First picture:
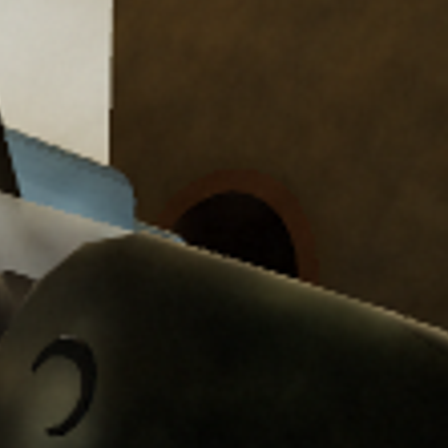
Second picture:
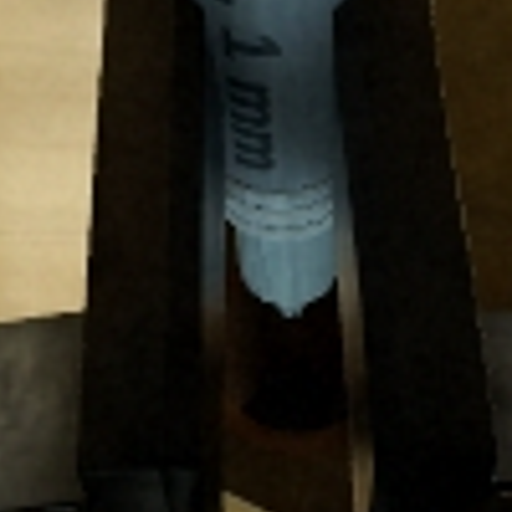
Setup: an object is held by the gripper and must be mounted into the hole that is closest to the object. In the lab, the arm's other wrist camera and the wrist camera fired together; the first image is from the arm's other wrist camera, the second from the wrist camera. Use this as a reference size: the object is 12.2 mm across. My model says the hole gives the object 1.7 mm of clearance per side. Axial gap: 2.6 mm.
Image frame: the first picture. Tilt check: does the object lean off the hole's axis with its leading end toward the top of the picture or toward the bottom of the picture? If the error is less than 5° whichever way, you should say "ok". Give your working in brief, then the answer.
Leading end at (182, 255)
10 mm back along its center line: (88, 220)
If it were straight, that would be at (91, 229)
The difference has a component of 8.0 px toward the top of the picture
At about 13.19 px/mm, that's 8.0 / 13.19 = 0.6 mm
Its tail end leans asin(0.6 / 10) = 3° that way, so its leading end points toward the bottom of the picture
=> ok
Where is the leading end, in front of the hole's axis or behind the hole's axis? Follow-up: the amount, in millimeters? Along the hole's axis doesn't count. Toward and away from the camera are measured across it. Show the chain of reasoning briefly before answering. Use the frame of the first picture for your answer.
The first picture: leading end at (182, 255), hole at (219, 288)
The second picture: leading end at (292, 309), hole at (296, 349)
Let g be the gap along the axis, d the offset away from the first picture's camera, and s the offset downward in the first picture
s ≈ -1.8 mm
In the first picture it looks 3.4 mm out along the axis: 0.69 g + 0.73 d + 0.01 s = 3.4
In the second picture it looks -0.2 mm across the axis (right is positive): -0.66 d - 0.75 s = -0.2
Solving: g = 2.5 mm, d = 2.3 mm
=> 2.3 mm behind
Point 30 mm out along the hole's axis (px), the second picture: (289, 210)
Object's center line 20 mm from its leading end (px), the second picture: (285, 198)
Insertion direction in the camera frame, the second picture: [0.07, 0.55, 0.83]
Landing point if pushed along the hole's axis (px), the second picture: (292, 319)
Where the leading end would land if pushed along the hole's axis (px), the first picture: (204, 261)
